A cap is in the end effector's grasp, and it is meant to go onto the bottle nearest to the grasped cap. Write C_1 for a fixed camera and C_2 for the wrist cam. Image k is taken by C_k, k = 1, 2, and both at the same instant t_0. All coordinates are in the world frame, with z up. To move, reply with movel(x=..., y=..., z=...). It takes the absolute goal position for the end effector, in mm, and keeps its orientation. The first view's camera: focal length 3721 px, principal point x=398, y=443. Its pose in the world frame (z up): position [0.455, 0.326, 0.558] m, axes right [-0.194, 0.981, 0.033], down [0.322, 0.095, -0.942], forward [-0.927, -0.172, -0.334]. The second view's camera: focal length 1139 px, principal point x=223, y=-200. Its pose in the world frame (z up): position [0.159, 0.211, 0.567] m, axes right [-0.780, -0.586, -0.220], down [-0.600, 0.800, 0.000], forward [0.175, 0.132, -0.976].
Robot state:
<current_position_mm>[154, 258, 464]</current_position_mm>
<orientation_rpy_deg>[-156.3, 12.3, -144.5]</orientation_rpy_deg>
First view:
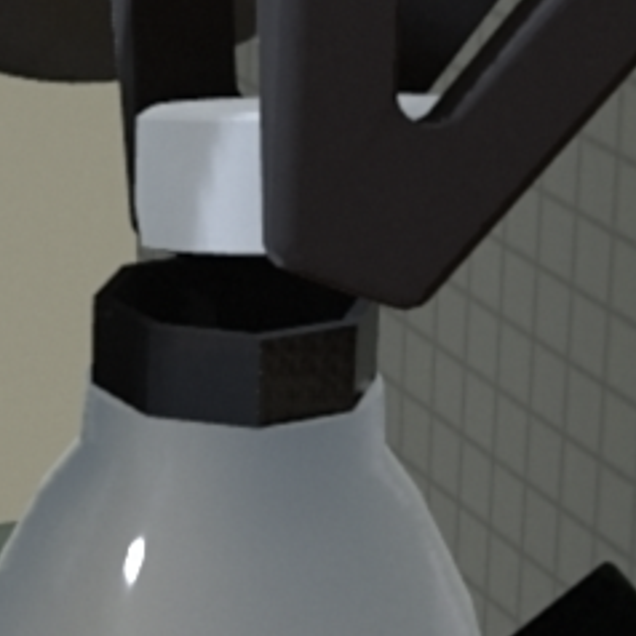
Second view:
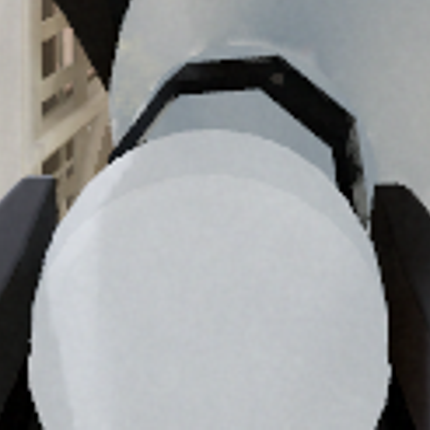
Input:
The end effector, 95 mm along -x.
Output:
movel(x=59, y=258, z=464)
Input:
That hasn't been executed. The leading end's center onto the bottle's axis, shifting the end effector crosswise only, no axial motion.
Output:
movel(x=157, y=252, z=464)
